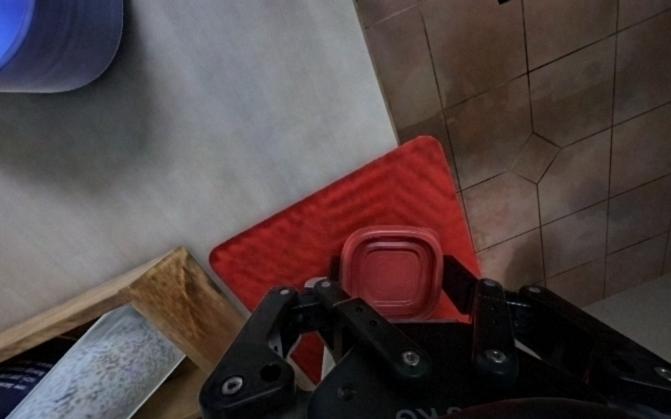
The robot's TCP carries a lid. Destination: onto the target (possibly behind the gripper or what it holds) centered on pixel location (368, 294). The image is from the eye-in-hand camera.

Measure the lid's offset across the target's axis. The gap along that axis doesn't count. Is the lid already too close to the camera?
Yes
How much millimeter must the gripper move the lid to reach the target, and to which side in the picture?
21.6 mm to the left
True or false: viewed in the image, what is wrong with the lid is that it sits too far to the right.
True
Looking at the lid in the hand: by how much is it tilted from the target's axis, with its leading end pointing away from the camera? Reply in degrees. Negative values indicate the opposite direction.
+15
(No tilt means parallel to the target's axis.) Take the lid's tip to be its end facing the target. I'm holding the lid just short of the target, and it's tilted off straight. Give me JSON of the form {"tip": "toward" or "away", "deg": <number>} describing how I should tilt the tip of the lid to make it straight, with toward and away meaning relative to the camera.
{"tip": "toward", "deg": 15}
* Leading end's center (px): (391, 272)
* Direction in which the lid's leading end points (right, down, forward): [-0.05, -0.15, 0.99]
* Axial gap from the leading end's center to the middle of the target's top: 20.0 mm
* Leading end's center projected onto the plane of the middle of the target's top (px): (385, 259)
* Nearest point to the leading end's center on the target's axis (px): (373, 310)
